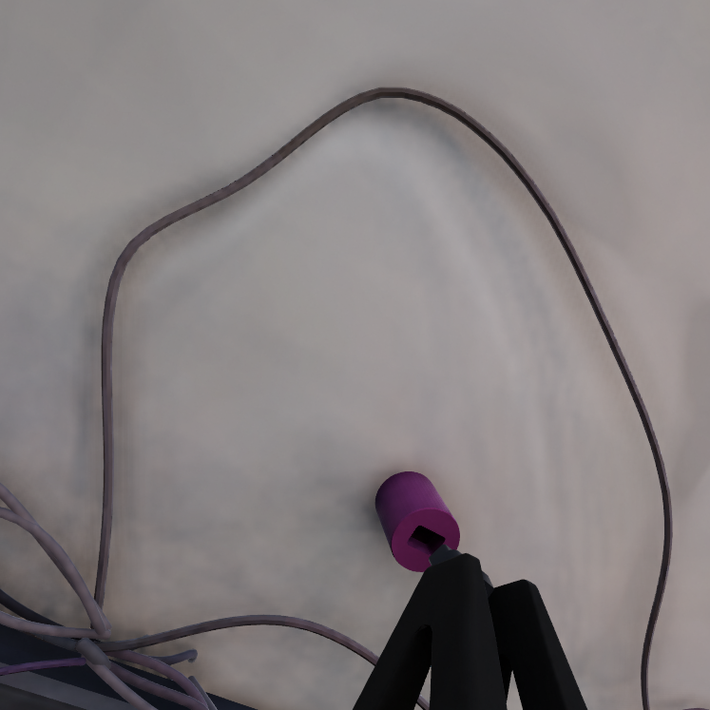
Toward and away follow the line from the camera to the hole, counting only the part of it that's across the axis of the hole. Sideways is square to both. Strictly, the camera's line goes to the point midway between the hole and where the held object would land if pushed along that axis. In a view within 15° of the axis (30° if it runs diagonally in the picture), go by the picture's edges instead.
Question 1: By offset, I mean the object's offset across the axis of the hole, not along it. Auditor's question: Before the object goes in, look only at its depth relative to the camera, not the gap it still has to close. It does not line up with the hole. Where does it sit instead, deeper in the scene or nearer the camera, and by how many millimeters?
Nearer the camera, 9 mm

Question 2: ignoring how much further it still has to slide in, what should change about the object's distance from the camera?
make it farther

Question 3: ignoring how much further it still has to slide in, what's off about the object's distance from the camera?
it's too close

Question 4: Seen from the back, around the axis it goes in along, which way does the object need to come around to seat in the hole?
Counterclockwise
